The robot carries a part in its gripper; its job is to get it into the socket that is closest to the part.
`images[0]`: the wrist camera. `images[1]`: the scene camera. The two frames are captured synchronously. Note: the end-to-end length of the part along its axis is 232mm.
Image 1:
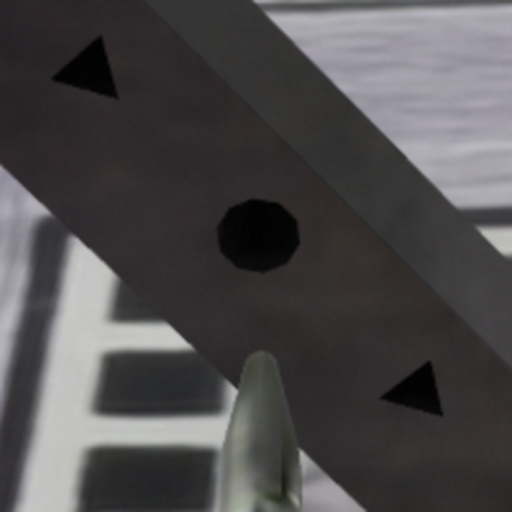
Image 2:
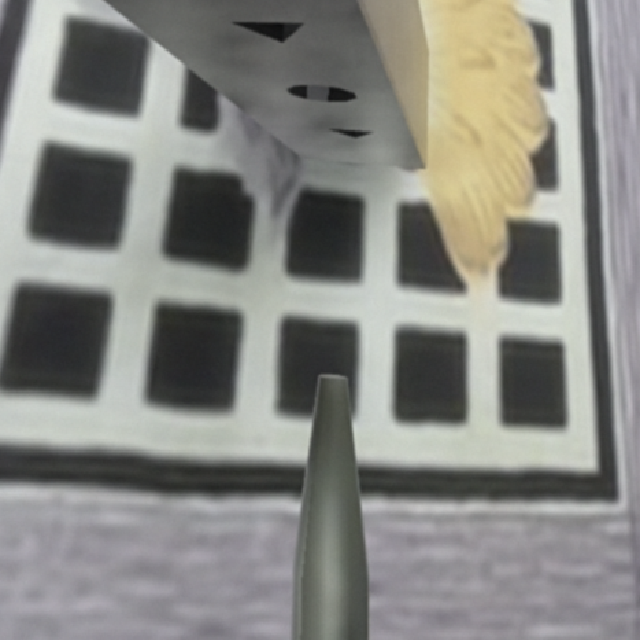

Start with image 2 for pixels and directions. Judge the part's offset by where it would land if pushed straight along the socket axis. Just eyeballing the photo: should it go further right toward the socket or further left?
It should go further left.

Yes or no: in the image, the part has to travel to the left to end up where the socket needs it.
Yes

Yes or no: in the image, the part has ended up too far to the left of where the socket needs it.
No

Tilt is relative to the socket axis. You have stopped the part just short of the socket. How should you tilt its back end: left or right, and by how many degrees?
Left, 2°

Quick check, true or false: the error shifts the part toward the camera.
True

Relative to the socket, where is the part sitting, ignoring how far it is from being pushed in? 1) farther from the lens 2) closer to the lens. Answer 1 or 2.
2

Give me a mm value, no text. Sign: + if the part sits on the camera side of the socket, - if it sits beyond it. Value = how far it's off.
1.3
